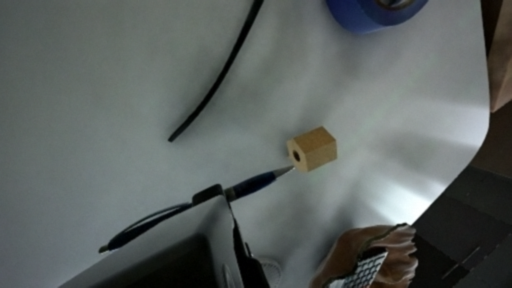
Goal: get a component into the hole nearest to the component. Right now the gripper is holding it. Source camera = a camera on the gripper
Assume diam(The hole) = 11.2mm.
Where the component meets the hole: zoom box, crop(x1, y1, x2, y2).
crop(250, 110, 350, 210)
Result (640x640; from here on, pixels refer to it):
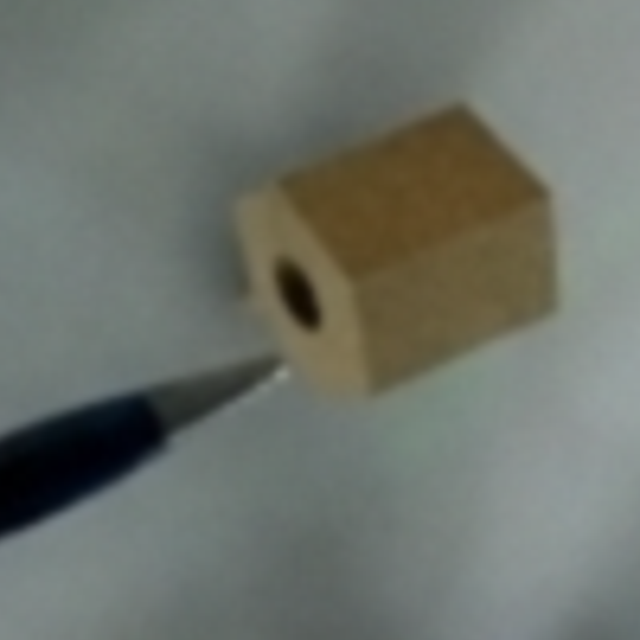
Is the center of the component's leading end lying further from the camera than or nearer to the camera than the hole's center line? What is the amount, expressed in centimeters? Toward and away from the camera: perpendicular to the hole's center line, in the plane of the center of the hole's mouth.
Hard to tell from this view: probably between 0.50 cm nearer and 0.50 cm further. I'd look again from closer, or from another side.
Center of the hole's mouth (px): (296, 293)
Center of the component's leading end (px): (281, 364)
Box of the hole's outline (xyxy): [273, 254, 320, 332]
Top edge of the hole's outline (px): (277, 255)
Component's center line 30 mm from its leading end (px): (67, 454)
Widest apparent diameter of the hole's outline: 85 px
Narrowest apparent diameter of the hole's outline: 31 px
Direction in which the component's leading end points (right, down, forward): [0.92, -0.34, 0.20]
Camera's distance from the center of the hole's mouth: 14.0 cm
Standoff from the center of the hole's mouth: 0.71 cm
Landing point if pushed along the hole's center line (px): (328, 342)
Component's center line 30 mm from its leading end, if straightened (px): (69, 459)
